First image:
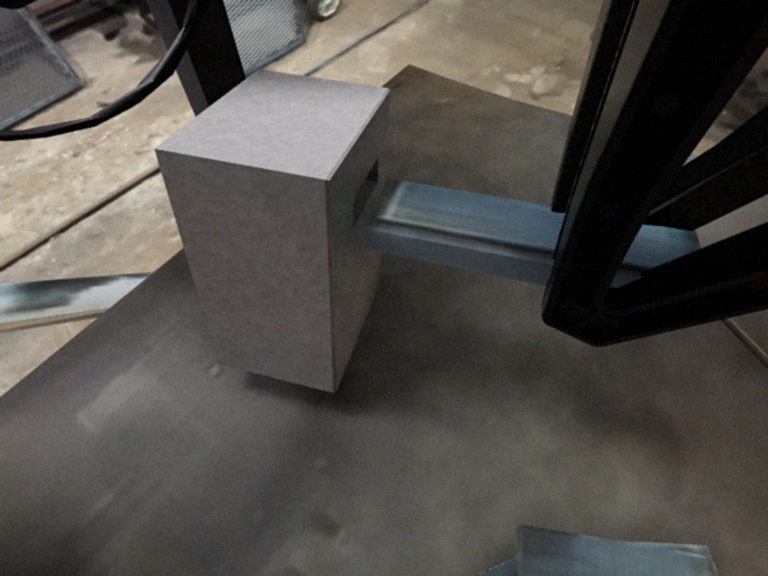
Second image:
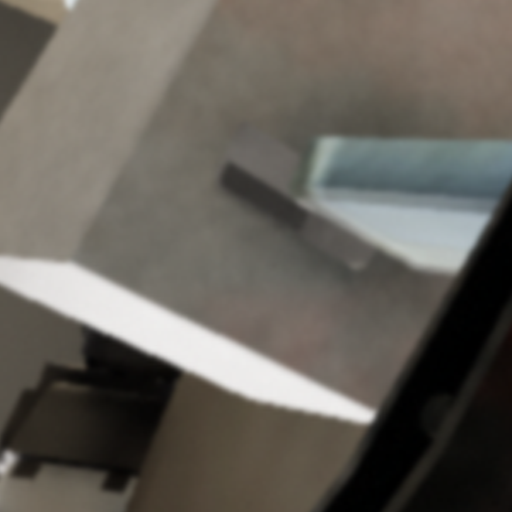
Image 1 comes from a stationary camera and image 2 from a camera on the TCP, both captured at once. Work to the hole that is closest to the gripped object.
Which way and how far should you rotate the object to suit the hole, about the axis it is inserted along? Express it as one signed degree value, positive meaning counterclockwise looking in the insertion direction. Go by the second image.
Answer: -2°

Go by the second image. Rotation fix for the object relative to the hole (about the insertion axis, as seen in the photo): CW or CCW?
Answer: CW

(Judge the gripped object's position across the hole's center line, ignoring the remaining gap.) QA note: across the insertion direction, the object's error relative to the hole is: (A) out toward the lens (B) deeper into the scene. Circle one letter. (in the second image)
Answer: B

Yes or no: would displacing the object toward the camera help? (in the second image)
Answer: Yes

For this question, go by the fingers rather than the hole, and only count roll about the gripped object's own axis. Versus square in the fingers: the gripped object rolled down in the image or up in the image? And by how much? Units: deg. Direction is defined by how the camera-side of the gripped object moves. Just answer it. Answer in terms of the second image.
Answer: Up, 2 deg
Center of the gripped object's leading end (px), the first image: [377, 210]
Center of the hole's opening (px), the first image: [366, 190]
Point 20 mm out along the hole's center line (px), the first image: [457, 206]
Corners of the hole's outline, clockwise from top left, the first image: [378, 155], [377, 182], [353, 228], [353, 200]
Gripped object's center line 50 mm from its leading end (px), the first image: [625, 256]
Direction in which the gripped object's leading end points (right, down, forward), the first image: [-0.96, -0.21, 0.18]
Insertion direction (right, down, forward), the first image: [-0.97, -0.21, 0.15]
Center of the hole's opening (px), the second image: [305, 199]
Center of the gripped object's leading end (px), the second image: [369, 207]
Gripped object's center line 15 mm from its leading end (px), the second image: [467, 216]
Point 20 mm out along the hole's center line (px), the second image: [433, 204]
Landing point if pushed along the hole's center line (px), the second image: [346, 207]
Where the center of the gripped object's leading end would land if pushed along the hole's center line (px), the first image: [360, 207]

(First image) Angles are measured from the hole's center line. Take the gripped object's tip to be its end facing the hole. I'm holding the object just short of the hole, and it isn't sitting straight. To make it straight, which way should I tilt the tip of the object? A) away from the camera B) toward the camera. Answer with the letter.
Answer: B
